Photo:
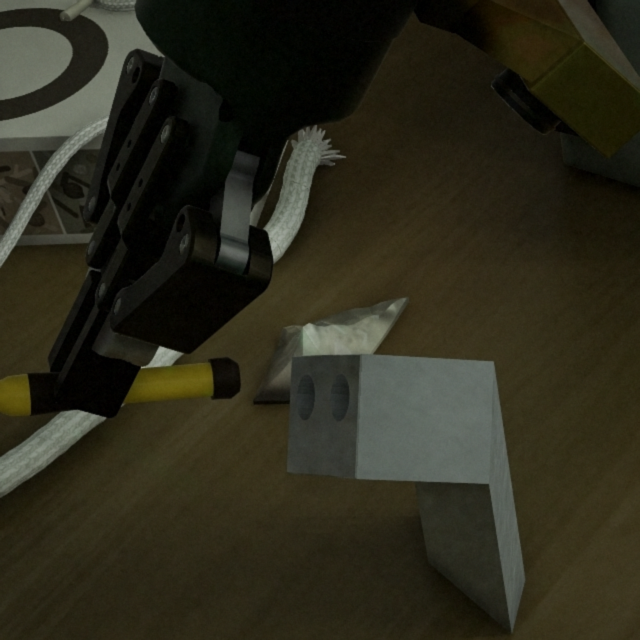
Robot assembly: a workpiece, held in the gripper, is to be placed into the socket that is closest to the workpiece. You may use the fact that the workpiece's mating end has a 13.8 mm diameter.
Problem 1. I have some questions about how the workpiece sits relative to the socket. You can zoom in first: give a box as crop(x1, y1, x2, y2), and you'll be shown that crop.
crop(120, 220, 400, 500)
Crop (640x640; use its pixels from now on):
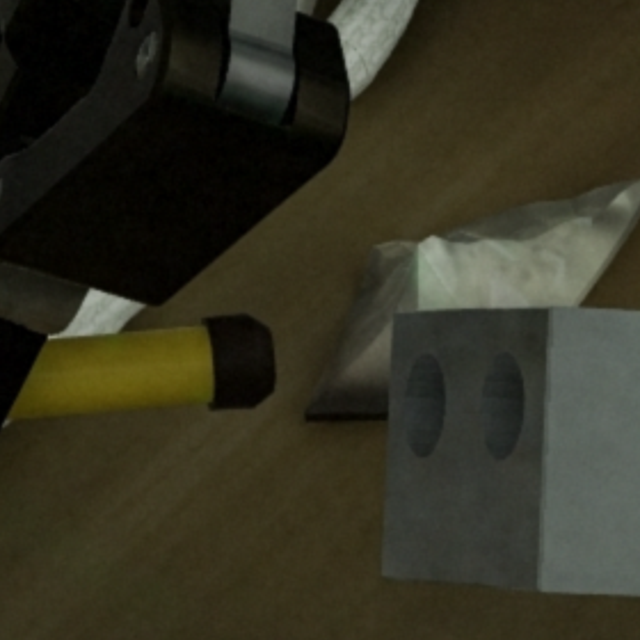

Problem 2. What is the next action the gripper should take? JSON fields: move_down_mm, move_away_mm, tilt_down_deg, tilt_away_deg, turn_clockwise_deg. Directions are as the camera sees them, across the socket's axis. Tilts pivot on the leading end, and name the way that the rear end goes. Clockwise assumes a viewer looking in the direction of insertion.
{"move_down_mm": 5.6, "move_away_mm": -4.2, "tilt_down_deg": -8, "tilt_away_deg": -13, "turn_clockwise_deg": 0}

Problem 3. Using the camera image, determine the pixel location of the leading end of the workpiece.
(269, 359)

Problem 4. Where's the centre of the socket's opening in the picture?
(424, 405)

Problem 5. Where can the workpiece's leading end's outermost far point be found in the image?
(263, 357)

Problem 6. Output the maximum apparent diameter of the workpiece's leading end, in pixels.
82 px

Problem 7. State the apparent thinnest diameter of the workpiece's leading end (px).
13 px

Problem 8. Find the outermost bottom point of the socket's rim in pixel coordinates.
(421, 458)

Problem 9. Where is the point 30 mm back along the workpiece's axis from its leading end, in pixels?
(62, 376)

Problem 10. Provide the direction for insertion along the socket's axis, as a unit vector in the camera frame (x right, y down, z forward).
[0.92, 0.06, 0.40]

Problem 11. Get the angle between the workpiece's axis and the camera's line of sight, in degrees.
81 degrees

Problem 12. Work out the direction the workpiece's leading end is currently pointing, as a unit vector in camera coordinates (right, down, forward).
[0.98, -0.08, 0.19]

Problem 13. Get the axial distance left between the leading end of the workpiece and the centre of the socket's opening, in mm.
22.8 mm

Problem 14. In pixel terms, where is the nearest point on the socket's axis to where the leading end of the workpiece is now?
(278, 398)

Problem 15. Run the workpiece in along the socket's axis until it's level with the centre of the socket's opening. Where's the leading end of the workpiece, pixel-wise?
(415, 366)
